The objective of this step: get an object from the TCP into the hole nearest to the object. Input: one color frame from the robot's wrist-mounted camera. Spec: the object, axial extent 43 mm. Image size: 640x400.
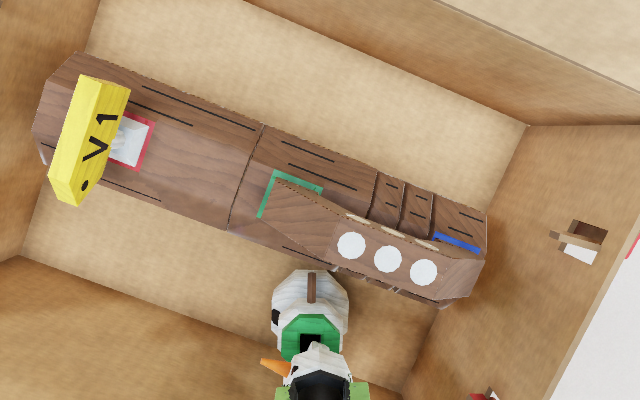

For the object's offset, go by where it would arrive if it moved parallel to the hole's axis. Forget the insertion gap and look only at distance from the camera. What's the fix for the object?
Move it away from the camera.
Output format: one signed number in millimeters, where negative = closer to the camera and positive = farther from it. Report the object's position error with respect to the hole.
-0.8
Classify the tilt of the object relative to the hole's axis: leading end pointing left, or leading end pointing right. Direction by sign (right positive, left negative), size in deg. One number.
0
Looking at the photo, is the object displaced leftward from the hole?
No
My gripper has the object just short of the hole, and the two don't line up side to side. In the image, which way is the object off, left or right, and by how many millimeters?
Right, 2.5 mm
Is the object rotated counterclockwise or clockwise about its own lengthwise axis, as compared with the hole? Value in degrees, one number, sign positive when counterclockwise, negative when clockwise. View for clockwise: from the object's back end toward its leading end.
-22
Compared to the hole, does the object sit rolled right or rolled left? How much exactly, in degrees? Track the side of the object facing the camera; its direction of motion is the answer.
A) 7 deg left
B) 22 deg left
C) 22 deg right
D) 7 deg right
C
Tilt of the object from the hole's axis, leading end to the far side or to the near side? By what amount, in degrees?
near side, 9 deg
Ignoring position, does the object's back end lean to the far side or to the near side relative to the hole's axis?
far side
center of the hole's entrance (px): (310, 345)
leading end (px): (316, 347)
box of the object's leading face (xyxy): [305, 338, 327, 356]
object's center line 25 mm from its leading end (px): (318, 390)
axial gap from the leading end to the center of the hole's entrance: 3.6 mm
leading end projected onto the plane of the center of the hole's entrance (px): (316, 343)
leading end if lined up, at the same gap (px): (310, 349)
